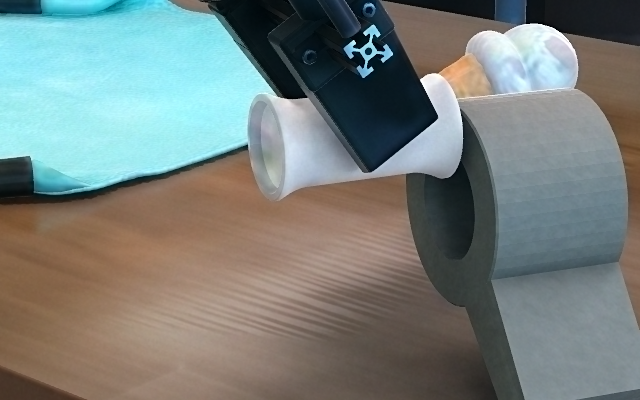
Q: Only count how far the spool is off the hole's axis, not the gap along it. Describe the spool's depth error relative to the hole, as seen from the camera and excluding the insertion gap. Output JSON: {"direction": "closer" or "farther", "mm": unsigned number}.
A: {"direction": "closer", "mm": 3.7}
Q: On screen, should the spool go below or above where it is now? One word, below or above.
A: below
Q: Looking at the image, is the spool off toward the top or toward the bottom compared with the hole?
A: It's off toward the top of the image.
